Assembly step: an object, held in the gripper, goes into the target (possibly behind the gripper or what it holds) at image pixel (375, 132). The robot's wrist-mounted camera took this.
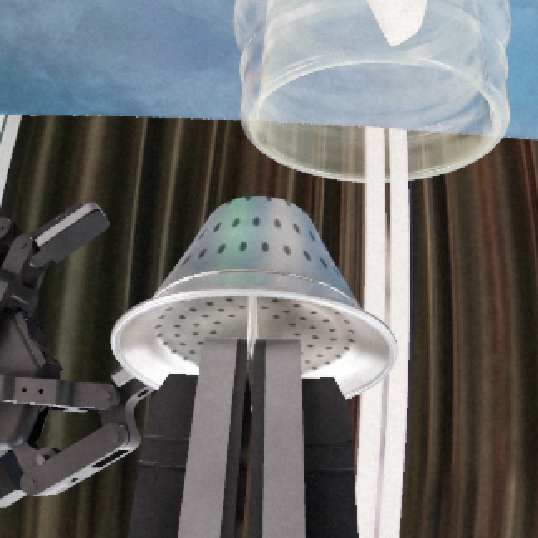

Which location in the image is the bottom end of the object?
(260, 230)
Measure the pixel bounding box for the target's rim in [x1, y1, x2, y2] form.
[255, 65, 494, 178]
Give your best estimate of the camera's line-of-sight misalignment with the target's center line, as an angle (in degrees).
62
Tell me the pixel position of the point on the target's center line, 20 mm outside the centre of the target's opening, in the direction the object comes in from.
(375, 225)
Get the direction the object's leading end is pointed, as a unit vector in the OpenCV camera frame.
[0.05, -0.77, 0.64]
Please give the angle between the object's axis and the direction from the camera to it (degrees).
53
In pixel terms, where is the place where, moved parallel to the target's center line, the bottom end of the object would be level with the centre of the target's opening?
(268, 122)
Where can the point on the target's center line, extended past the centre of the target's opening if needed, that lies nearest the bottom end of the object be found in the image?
(375, 239)
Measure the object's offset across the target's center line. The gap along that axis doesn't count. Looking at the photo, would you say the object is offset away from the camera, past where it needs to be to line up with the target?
No
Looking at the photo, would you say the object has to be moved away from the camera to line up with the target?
Yes
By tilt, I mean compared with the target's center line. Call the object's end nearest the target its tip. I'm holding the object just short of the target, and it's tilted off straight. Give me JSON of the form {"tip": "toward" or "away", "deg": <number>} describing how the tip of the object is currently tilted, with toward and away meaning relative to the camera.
{"tip": "away", "deg": 19}
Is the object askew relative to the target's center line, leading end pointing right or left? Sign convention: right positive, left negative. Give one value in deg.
-3
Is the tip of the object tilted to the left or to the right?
The tip is tilted to the left.
